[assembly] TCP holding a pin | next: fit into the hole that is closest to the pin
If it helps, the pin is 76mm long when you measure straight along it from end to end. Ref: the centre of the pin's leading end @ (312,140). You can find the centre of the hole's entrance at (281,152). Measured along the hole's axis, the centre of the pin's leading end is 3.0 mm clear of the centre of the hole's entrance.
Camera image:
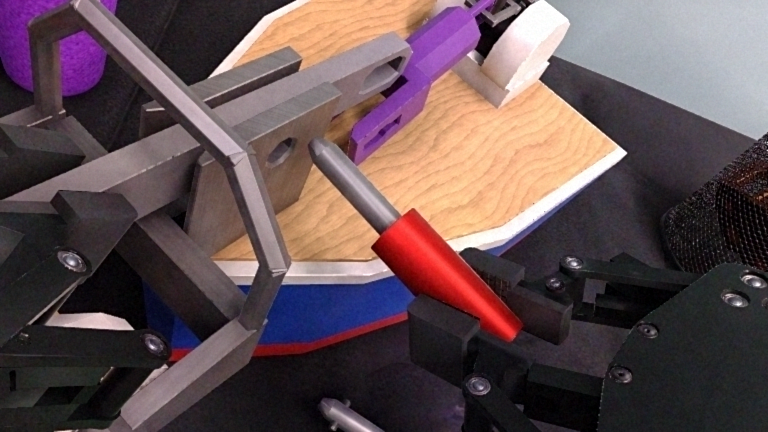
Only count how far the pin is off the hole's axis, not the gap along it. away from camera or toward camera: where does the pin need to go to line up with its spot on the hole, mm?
toward camera, 3 mm
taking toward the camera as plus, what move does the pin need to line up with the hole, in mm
+3 mm
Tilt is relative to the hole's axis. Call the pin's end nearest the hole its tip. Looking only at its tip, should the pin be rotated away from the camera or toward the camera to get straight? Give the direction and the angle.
Away from the camera, 5°
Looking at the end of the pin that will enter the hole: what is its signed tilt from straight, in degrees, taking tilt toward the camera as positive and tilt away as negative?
5°
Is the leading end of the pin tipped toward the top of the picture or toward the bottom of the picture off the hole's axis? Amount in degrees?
3 degrees up
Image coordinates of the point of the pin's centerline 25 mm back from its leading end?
(372,205)
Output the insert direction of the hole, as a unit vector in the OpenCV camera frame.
[-0.71, -0.68, 0.19]
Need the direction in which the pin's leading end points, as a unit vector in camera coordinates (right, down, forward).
[-0.68, -0.73, 0.11]
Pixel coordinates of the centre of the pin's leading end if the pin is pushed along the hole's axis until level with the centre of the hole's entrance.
(305,134)
